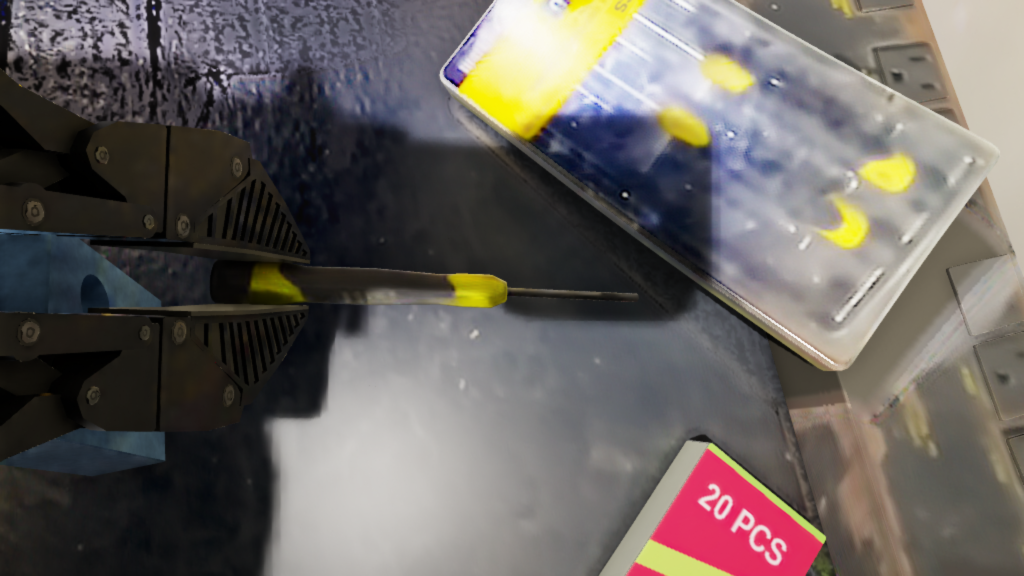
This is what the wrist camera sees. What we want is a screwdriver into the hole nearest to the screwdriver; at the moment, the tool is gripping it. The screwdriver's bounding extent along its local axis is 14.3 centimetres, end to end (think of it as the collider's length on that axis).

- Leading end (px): (216, 281)
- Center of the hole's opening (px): (95, 301)
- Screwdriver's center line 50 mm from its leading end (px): (373, 287)
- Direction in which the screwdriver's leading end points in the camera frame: [-0.99, -0.04, -0.16]
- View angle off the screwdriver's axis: 73°
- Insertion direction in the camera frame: [-0.97, 0.17, -0.16]
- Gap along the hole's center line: 36.4 mm
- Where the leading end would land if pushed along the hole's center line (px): (94, 300)
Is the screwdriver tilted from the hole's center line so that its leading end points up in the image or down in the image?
Up
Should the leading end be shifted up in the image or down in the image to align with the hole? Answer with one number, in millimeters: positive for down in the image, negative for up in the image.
0.5
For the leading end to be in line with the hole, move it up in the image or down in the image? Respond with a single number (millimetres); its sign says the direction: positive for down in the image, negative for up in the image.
0.5
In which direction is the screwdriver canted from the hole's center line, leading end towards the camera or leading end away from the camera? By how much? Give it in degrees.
Away, 1°
